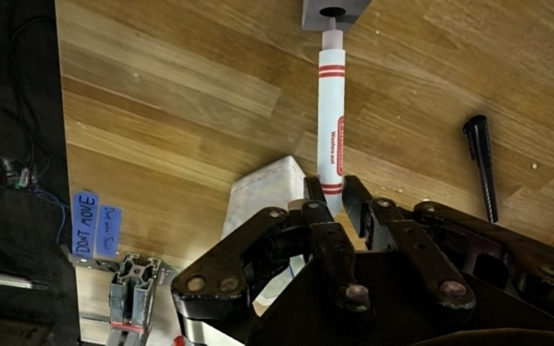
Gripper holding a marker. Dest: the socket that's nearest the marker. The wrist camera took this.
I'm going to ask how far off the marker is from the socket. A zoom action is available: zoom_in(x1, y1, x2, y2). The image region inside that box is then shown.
zoom_in(290, 0, 410, 120)
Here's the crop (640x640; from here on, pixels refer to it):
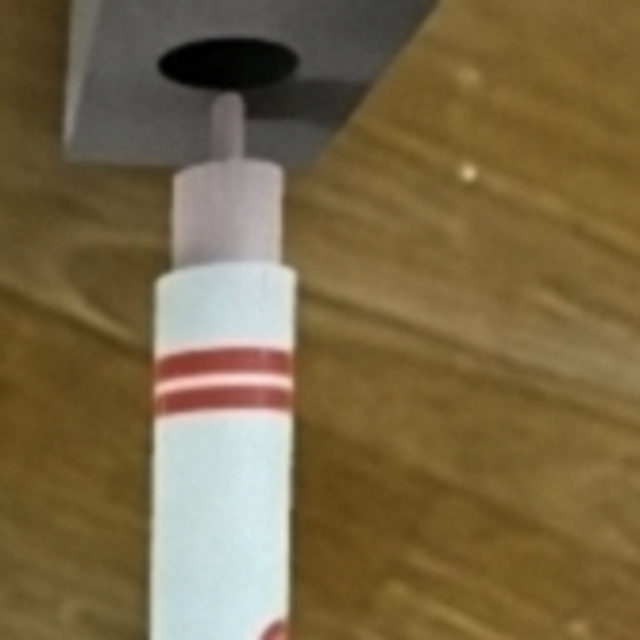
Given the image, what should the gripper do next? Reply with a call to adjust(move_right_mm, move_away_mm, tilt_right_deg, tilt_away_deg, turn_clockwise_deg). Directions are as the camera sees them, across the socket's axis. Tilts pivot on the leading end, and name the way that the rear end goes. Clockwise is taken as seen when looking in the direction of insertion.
adjust(-0.3, -7.3, -4, -1, 0)
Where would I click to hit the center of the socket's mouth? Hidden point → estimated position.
(228, 64)
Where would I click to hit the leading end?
(228, 92)
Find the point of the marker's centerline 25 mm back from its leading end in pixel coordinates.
(223, 355)
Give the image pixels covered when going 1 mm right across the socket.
10.6
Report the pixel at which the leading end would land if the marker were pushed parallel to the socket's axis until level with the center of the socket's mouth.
(228, 92)
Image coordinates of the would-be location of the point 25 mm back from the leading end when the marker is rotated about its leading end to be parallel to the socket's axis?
(208, 355)
